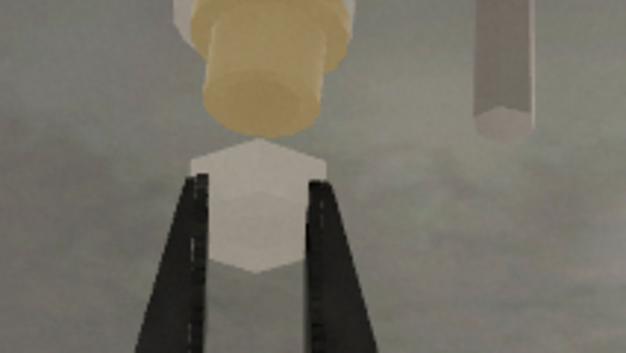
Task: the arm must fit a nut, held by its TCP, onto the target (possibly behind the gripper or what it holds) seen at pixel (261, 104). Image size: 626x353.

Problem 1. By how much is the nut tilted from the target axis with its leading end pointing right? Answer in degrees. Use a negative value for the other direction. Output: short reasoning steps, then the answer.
Leading end at (257, 181)
10 mm back along its center line: (257, 286)
If it were straight, that would be at (245, 287)
The difference has a component of 11.1 px right
At about 12.35 px/mm, that's 11.1 / 12.35 = 0.9 mm
Its rear end leans asin(0.9 / 10) = 5° that way, so its leading end points left
Answer: -5
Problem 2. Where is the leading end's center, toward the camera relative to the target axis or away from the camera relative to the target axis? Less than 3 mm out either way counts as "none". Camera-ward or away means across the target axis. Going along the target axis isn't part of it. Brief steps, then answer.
Leading end at (257, 181), target at (261, 104)
Gap along the axis ≈ 4.4 mm
Pushed straight on, it lands at (262, 138)
Its miss has a component of 34.1 px away from the camera
Scale that way ≈ 6.52 px/mm
Offset = 34.1 / 6.52 = 5.2 mm
Answer: Away
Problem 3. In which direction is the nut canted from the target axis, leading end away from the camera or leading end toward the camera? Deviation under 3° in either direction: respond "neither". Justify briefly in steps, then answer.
Leading end at (257, 181)
10 mm back along its center line: (257, 286)
If it were straight, that would be at (245, 287)
The difference has a component of 1.6 px toward the camera
At about 5.92 px/mm, that's 1.6 / 5.92 = 0.3 mm
Its rear end leans asin(0.3 / 10) = 2° that way, so its leading end points away from the camera
Answer: neither
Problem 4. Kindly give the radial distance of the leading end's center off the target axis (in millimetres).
5.3 mm
